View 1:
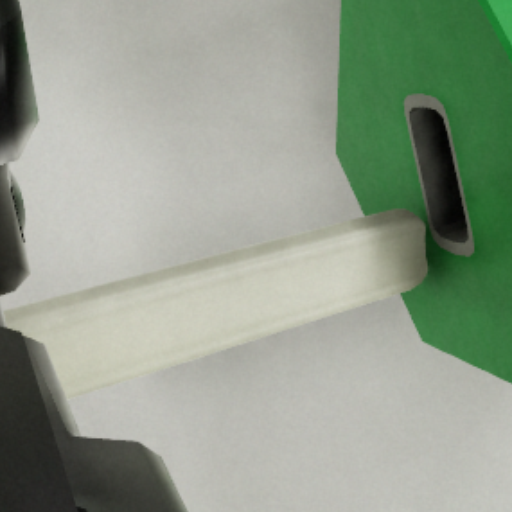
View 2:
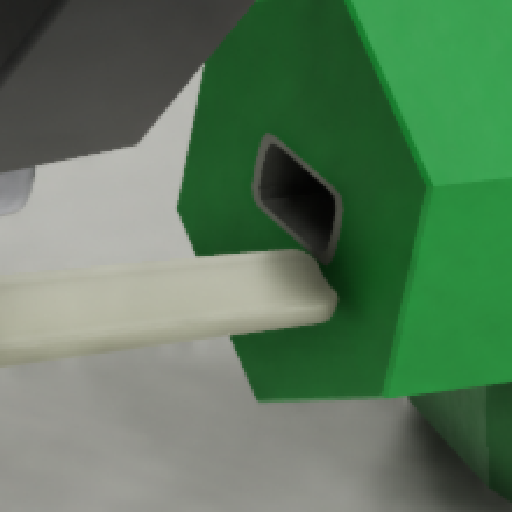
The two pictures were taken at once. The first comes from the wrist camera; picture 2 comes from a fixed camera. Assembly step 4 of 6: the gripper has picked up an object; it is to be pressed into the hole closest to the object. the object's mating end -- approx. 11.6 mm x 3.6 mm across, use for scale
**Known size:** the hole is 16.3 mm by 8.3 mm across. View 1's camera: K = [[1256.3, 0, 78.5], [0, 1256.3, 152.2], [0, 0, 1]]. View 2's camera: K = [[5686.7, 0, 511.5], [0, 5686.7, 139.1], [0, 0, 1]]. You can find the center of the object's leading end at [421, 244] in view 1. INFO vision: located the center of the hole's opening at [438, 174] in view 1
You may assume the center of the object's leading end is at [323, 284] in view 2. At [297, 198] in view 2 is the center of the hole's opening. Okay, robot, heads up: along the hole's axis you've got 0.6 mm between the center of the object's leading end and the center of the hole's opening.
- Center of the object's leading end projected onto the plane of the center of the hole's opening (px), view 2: [328, 283]
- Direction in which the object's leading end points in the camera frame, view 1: [0.95, -0.25, 0.20]
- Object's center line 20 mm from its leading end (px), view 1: [270, 288]
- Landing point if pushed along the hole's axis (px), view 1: [426, 242]
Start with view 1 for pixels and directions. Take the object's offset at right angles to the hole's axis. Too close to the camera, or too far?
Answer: Too far.
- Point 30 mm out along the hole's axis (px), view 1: [197, 249]
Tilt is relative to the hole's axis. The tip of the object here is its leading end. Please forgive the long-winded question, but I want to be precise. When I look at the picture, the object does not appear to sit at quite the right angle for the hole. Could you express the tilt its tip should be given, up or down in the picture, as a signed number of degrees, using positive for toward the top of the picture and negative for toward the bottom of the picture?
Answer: +2°
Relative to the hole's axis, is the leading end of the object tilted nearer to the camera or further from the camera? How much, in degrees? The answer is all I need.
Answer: 0°
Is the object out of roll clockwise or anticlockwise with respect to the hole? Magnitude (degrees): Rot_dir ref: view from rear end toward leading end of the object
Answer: 16° clockwise
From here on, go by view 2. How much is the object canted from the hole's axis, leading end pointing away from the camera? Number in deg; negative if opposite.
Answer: -1
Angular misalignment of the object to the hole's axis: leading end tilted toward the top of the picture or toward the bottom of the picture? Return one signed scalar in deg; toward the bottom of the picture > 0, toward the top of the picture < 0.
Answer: 0
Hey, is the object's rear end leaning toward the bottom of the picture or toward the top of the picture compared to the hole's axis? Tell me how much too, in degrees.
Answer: 0°
